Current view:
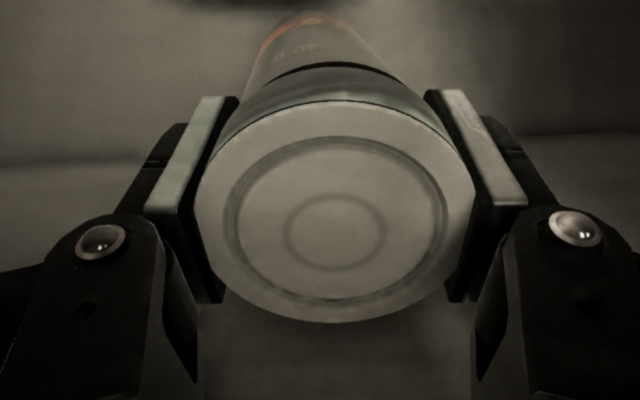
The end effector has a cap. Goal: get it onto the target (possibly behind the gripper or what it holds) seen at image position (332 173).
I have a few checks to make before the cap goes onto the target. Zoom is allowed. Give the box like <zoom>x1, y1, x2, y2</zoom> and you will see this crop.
<zoom>100, 0, 480, 380</zoom>
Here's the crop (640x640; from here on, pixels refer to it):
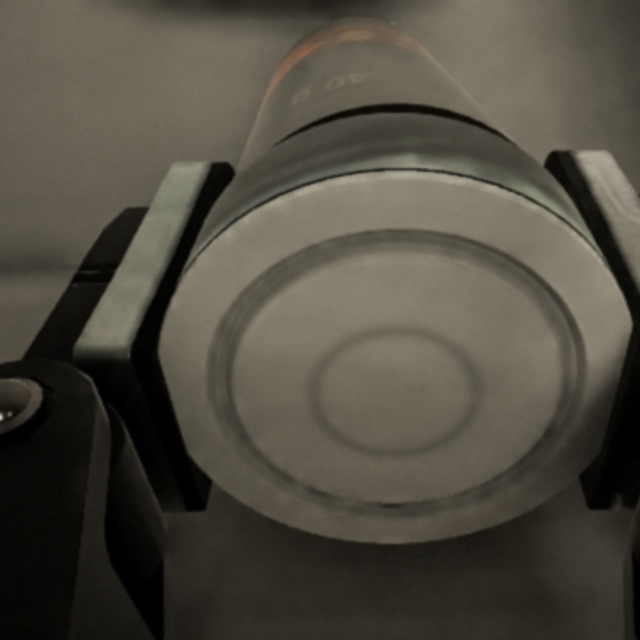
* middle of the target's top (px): [392, 292]
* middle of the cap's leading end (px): [391, 313]
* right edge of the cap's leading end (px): [595, 284]
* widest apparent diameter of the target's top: 367 px
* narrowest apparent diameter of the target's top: 328 px
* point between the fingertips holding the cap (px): [389, 217]
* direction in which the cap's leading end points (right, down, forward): [0.00, -0.59, 0.80]
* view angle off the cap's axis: 34.5°
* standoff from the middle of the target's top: 6.7 mm
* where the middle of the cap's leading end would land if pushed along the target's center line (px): [386, 284]
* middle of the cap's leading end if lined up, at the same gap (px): [397, 321]
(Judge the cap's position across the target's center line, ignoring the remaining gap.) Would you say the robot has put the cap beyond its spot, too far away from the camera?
No
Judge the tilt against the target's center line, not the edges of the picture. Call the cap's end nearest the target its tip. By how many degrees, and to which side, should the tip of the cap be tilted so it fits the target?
4.4° to the left
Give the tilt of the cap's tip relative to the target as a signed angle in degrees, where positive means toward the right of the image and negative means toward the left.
+4.4°
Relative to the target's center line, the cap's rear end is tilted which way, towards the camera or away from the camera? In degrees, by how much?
5.2° away
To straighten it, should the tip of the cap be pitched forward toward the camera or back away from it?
The tip should be pitched back away from the camera.
